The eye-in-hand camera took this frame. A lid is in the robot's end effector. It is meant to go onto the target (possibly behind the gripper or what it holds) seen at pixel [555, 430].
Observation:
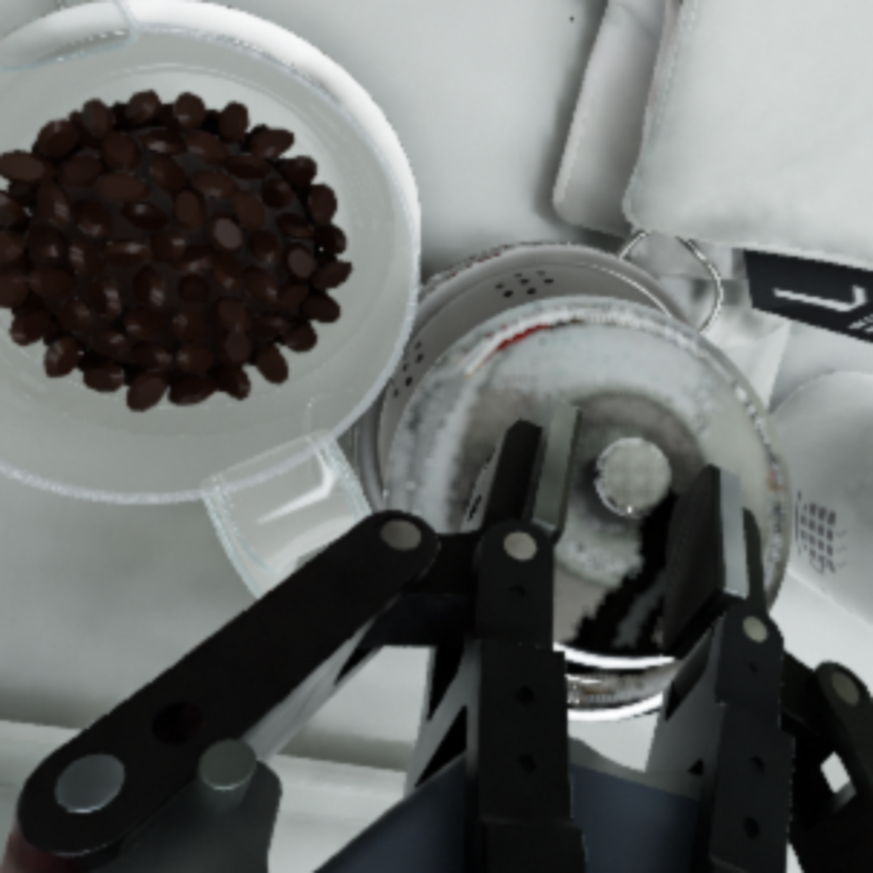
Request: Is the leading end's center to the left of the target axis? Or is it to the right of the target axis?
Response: left
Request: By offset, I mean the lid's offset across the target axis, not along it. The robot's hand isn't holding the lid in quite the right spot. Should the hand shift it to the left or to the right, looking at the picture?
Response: It should shift it to the right.
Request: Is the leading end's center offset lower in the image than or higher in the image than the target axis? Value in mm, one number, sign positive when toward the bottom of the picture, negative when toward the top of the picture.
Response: 4.5
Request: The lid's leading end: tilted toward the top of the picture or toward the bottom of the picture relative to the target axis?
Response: down
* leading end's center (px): (608, 491)
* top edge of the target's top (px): (549, 243)
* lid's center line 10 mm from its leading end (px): (623, 483)
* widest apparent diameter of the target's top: 383 px
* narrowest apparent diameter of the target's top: 344 px
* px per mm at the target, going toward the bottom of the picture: 3.6
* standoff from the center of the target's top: 40.7 mm
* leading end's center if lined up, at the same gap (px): (613, 472)
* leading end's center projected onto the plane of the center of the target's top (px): (550, 447)
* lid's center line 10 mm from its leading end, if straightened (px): (625, 505)
